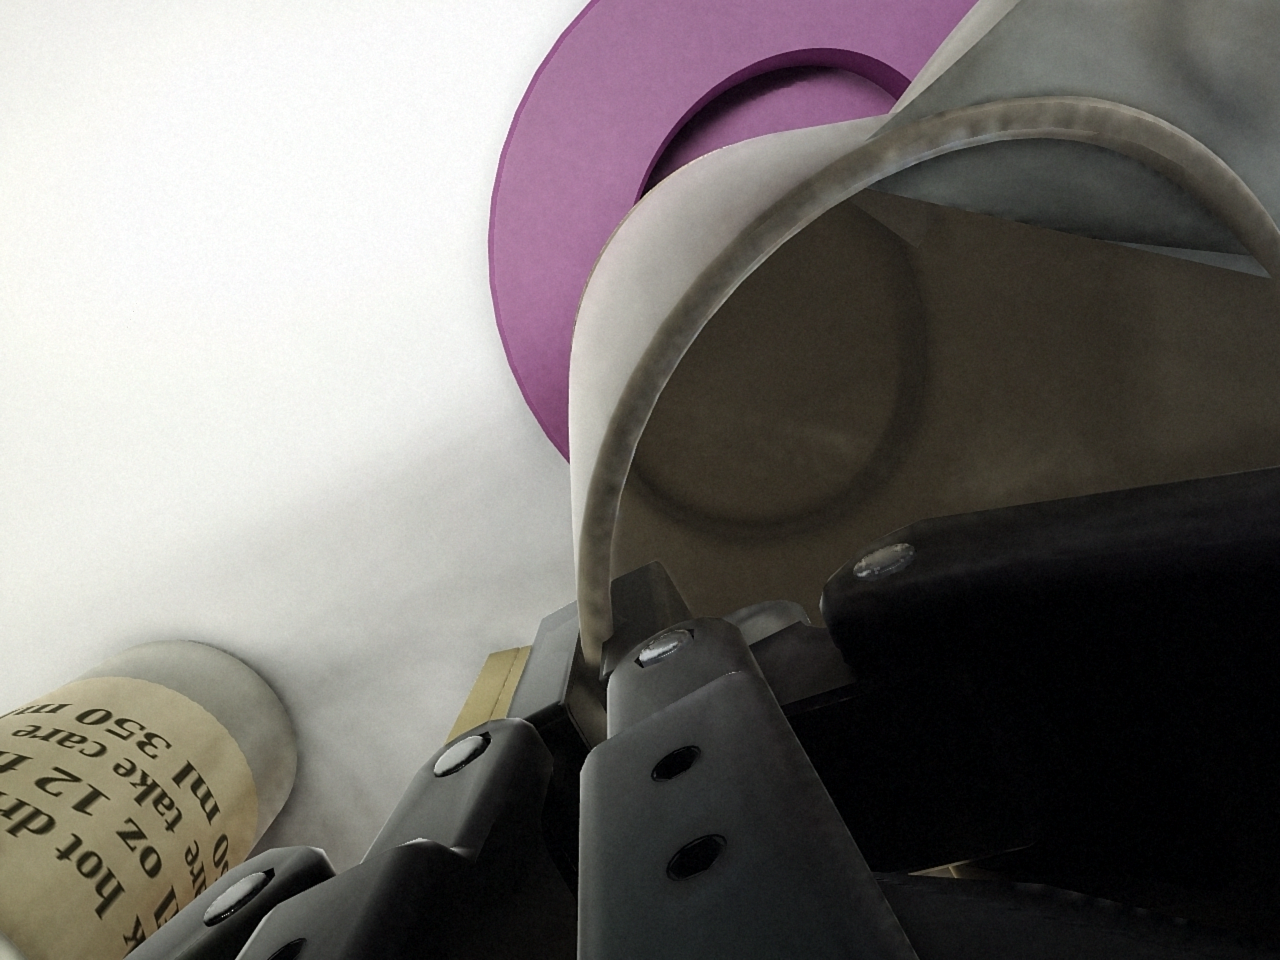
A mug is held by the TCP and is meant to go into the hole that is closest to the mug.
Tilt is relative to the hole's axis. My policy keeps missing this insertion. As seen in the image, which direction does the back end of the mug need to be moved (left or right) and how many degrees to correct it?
Left, 8 degrees
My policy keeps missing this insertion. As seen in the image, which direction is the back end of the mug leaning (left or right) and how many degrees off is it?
Right, 8 degrees
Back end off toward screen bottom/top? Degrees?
Toward screen bottom, 7°
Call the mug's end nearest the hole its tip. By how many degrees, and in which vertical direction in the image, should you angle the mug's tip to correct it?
7° down
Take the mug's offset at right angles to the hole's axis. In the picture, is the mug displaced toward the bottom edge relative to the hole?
Yes
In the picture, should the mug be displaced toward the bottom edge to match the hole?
No
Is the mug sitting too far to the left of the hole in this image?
Yes
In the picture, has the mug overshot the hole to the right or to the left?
It has overshot to the left.
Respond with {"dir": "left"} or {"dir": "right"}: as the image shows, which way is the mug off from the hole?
{"dir": "left"}
